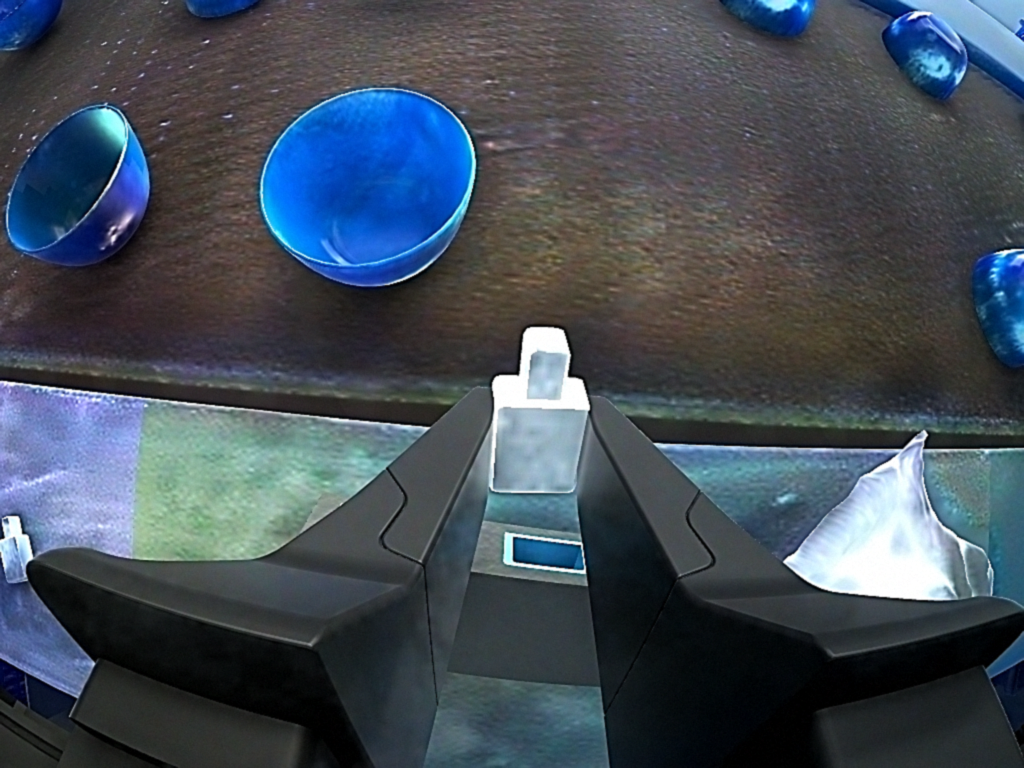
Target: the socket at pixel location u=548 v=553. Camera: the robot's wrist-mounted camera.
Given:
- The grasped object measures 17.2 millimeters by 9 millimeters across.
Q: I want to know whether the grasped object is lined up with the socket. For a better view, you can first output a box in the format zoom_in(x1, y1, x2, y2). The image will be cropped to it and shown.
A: zoom_in(250, 210, 720, 680)
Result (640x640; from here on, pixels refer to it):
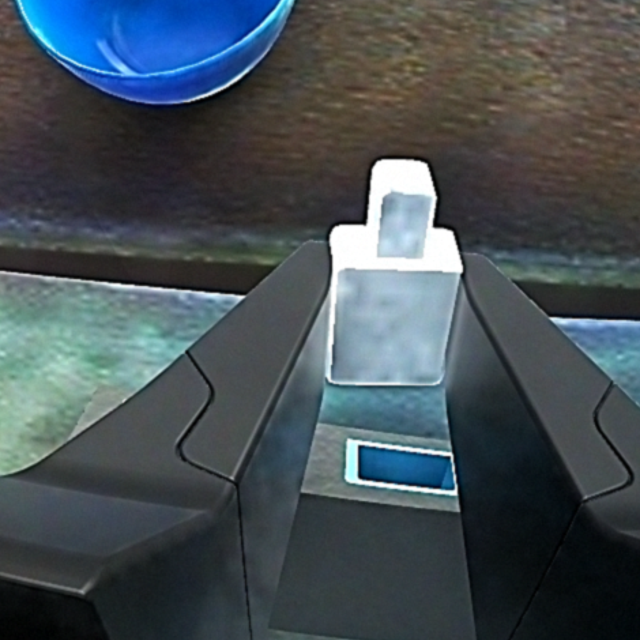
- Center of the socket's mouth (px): [406, 467]
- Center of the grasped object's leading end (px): [382, 365]
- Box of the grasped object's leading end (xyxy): [324, 344, 442, 387]
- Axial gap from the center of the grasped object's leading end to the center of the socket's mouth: 29.3 mm
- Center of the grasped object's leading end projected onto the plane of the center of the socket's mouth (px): [350, 504]

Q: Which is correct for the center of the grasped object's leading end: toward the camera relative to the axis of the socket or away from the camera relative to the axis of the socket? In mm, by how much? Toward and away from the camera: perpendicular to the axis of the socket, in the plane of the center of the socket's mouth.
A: Toward, 13.3 mm

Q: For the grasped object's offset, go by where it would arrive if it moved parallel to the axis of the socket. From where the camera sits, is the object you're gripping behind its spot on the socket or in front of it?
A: In front

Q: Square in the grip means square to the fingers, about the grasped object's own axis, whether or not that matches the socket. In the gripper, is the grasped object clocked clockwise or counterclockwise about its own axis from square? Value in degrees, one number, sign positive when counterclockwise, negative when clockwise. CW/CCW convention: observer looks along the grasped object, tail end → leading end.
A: +5

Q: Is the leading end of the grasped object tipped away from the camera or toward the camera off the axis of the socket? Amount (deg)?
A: Away, 11 degrees

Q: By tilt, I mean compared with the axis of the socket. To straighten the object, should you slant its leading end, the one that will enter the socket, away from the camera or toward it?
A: toward

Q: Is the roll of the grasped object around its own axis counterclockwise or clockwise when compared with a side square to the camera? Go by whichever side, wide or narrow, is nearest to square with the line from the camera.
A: Counterclockwise

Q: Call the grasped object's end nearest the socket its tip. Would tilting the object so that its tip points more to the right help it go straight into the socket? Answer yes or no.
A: no

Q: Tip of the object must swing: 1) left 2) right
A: 1

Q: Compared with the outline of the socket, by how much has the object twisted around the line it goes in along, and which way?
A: Anticlockwise, 5°.

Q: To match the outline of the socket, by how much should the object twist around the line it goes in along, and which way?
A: Clockwise, 5°.
